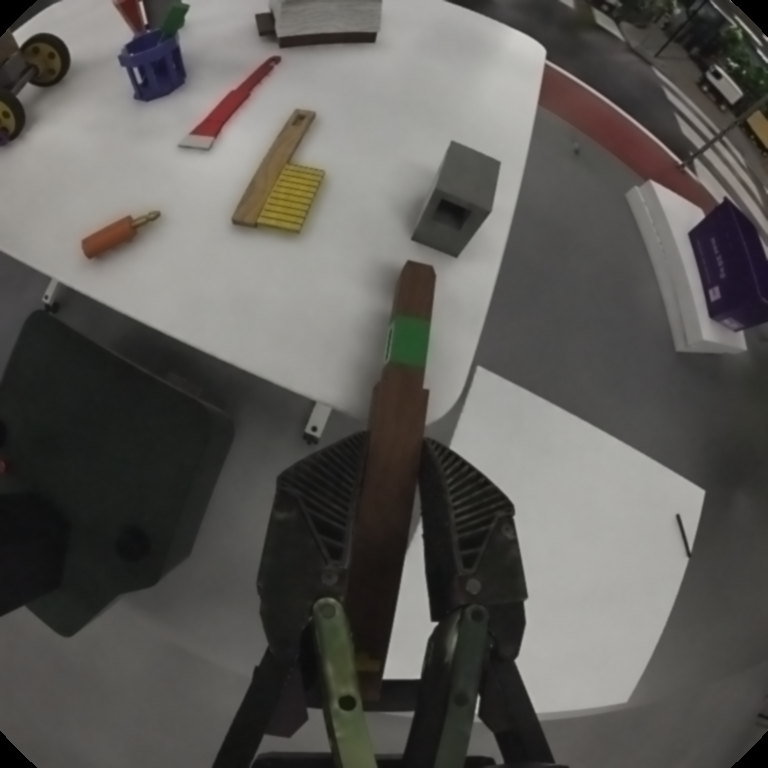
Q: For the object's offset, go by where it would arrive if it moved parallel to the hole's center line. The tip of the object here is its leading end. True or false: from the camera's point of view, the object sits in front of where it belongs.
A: False

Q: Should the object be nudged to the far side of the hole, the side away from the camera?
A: No

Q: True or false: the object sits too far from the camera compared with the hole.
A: True

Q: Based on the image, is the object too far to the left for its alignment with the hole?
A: Yes

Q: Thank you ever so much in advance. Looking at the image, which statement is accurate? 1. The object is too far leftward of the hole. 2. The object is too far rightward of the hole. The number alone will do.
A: 1

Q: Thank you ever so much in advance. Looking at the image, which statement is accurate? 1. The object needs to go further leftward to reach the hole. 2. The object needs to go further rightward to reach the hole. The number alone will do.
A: 2

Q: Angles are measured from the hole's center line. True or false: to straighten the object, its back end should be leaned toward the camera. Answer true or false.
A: true

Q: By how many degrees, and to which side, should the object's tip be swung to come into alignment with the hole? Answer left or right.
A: 9 degrees, right

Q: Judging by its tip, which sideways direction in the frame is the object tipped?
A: Left
